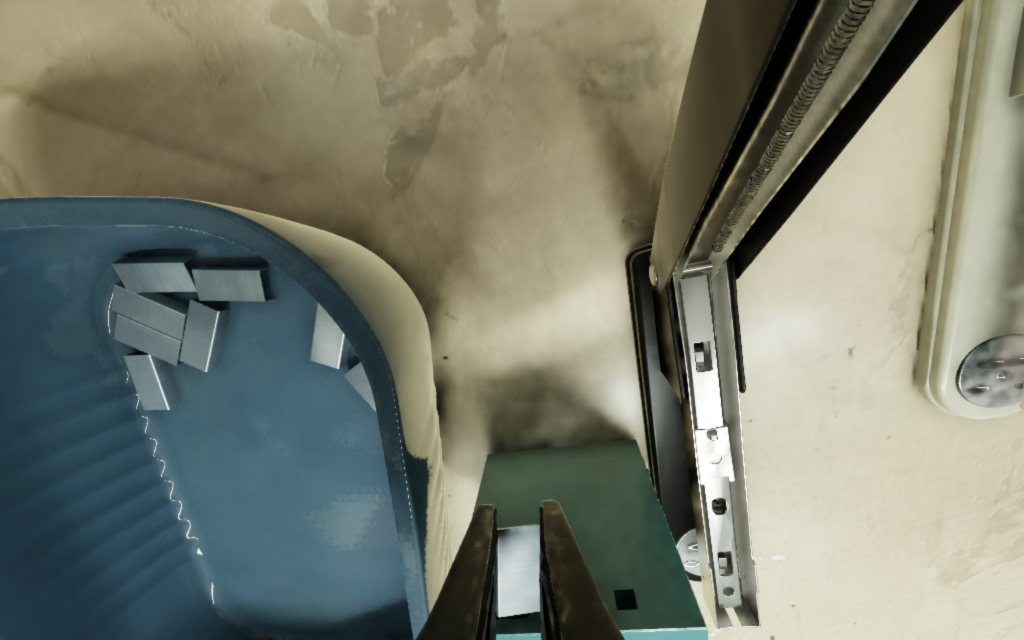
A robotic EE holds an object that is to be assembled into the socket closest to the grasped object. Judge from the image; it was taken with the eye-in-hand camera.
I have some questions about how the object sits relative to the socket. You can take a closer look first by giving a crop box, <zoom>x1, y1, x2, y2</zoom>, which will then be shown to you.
<zoom>430, 440, 630, 640</zoom>
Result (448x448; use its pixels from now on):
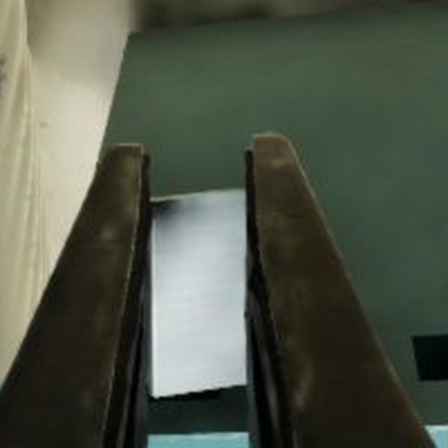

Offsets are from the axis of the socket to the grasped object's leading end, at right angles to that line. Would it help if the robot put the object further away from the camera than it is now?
Yes

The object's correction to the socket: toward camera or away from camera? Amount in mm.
Away from camera, 3.5 mm.

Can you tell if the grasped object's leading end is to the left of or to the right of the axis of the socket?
right

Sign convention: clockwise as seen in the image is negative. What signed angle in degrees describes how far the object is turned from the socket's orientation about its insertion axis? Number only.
14

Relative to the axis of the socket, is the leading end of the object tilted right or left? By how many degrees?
left, 10°

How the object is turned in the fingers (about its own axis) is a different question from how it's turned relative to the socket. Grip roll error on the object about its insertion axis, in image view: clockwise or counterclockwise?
counterclockwise

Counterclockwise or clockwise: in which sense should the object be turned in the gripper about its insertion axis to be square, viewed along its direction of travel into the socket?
Clockwise

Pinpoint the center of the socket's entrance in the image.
(165, 369)

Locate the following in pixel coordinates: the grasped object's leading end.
(201, 364)

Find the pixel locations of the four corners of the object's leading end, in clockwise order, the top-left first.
(144, 348), (249, 333), (260, 381), (149, 398)

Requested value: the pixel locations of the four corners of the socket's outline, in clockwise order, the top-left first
(114, 342), (224, 336), (221, 399), (103, 404)

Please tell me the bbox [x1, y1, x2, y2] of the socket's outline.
[103, 336, 224, 404]

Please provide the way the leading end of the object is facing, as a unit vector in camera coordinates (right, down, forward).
[0.01, 0.97, 0.24]

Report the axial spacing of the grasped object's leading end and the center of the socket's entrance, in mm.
3.1 mm

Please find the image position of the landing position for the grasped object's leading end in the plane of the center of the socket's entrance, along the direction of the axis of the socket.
(205, 384)

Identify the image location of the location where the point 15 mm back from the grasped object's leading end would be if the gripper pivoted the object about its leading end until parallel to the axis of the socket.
(177, 265)
